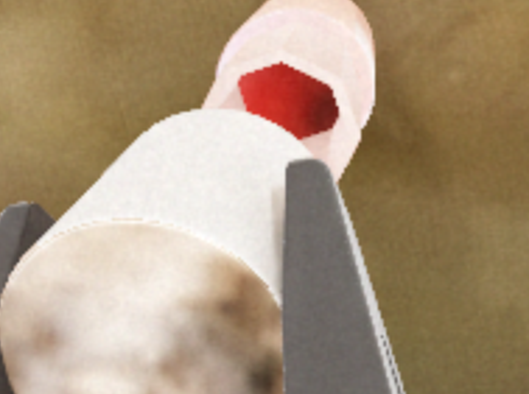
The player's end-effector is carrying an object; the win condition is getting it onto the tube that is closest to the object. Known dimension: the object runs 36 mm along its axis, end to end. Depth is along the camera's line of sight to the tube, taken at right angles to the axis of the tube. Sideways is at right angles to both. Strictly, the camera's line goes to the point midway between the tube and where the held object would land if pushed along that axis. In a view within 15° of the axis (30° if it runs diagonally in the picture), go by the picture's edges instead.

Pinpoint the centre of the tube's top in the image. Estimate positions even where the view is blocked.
(276,131)
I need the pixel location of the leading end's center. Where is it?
(221,214)
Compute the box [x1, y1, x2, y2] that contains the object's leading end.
[111, 106, 335, 315]
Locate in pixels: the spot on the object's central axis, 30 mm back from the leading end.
(158,330)
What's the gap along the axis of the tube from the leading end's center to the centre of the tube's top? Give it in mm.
Hard to tell when looking along the axis: probably 8 to 22 mm. A look from the side would settle it.
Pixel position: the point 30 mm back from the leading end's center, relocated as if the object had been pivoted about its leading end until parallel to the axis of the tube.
(173,313)
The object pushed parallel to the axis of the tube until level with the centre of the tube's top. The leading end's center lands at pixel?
(235,185)
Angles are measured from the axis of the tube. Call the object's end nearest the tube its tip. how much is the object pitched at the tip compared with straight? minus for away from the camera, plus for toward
+4°
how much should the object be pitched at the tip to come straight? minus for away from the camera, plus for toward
-4°
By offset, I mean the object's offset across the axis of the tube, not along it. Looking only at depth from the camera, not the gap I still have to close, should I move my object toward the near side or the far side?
Toward the near side.
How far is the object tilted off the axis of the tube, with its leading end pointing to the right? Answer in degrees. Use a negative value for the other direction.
1
